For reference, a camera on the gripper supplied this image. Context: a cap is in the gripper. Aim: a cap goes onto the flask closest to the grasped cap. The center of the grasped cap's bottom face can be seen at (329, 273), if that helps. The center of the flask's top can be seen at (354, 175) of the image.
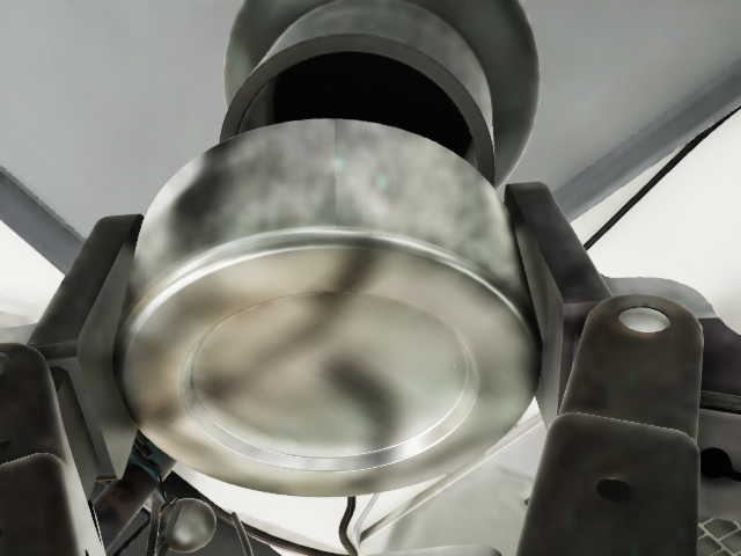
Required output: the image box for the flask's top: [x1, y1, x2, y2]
[218, 33, 495, 294]

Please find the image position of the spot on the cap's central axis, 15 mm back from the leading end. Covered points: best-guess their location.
(331, 349)

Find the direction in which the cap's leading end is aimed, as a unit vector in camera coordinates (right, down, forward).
[-0.05, -0.71, 0.70]

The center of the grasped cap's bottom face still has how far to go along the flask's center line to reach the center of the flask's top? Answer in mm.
25.5 mm

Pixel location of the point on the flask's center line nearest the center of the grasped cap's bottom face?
(334, 242)

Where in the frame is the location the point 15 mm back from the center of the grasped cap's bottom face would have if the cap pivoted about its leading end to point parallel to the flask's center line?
(314, 328)

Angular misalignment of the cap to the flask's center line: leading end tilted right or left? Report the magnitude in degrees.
12° left

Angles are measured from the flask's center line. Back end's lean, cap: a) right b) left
a

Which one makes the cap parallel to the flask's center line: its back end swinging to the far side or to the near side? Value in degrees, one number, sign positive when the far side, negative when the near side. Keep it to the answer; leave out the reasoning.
-12

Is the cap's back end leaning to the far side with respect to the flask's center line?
yes

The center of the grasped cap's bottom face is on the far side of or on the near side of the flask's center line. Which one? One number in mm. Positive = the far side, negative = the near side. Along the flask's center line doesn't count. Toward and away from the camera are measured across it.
5.3

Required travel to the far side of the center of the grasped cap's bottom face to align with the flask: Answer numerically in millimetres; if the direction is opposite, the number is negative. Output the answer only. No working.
-5.3
